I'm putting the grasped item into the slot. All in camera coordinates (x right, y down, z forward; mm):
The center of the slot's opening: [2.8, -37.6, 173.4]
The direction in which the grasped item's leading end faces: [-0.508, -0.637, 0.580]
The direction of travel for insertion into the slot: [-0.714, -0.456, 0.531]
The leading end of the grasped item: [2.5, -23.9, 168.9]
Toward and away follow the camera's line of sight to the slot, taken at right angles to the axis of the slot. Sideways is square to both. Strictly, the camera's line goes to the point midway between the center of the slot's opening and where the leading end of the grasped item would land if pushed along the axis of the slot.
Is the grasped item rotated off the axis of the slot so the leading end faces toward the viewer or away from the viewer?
Away

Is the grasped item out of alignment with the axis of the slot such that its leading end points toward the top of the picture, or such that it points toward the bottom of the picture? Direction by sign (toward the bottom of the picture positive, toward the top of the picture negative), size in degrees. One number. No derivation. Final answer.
-14

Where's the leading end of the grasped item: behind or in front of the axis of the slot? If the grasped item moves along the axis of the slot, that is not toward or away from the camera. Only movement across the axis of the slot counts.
In front

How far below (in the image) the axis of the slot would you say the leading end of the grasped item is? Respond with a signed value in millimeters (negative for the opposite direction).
11
